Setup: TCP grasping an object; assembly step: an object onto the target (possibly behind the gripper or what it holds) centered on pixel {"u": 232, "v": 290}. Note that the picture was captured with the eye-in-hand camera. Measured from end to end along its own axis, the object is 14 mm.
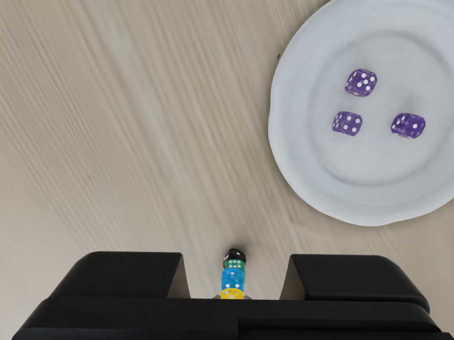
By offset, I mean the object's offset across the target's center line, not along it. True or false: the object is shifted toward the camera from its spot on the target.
True
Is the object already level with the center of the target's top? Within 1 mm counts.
no
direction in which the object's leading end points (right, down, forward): [0.02, -0.40, 0.91]
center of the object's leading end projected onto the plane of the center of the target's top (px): (231, 287)
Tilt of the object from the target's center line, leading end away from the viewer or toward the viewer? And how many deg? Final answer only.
13° toward
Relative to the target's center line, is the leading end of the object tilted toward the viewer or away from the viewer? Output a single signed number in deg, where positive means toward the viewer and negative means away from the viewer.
13
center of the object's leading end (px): (231, 295)
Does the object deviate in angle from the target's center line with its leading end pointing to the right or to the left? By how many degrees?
1° right
